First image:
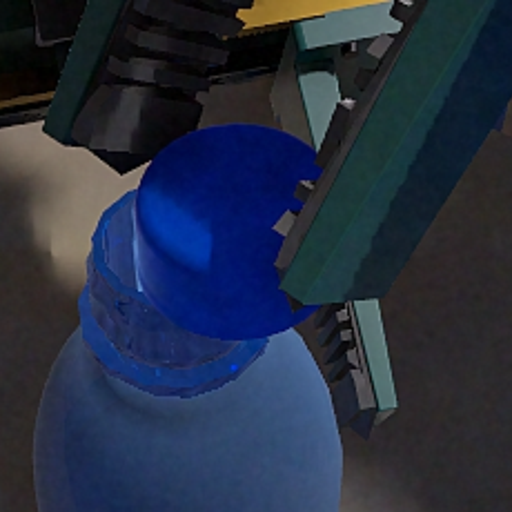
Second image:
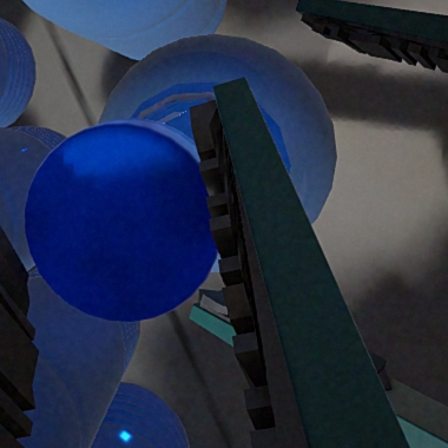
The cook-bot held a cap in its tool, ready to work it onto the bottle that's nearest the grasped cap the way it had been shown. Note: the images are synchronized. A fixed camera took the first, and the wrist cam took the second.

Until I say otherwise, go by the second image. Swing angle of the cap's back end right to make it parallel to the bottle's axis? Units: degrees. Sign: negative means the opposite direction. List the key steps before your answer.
Leading end at (132, 210)
10 mm back along its center line: (121, 220)
If it were straight, that would be at (121, 220)
The difference has a component of 0.0 px left
At about 6.86 px/mm, that's 0.0 / 6.86 = 0.0 mm
Its back end leans asin(0.0 / 10) = 0° that way
Answer: 0

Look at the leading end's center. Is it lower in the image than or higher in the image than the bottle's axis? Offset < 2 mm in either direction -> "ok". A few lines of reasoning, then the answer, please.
Leading end at (132, 210), bottle at (192, 176)
Gap along the axis ≈ 1.9 mm
Pushed straight on, it lands at (134, 208)
Its miss has a component of 33.8 px down in the image
Scale that way ≈ 6.26 px/mm
Offset = 33.8 / 6.26 = 5.4 mm
Answer: lower

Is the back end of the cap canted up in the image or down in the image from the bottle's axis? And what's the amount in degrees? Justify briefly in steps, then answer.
Leading end at (132, 210)
10 mm back along its center line: (121, 220)
If it were straight, that would be at (121, 220)
The difference has a component of 0.2 px down in the image
At about 6.93 px/mm, that's 0.2 / 6.93 = 0.0 mm
Its back end leans asin(0.0 / 10) = 0° that way
Answer: 0 degrees

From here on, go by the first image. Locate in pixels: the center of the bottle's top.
(172, 241)

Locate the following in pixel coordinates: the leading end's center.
(236, 258)

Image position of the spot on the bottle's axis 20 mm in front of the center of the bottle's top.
(166, 144)

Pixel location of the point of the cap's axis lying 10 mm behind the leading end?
(237, 211)

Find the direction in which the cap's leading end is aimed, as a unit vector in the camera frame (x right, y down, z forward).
[0.06, 0.53, 0.84]

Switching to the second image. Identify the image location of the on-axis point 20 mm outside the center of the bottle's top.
(181, 191)

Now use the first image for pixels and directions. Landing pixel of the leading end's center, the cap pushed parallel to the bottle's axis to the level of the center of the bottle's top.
(236, 266)

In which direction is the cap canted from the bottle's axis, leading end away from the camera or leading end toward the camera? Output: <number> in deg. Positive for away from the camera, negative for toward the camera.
0
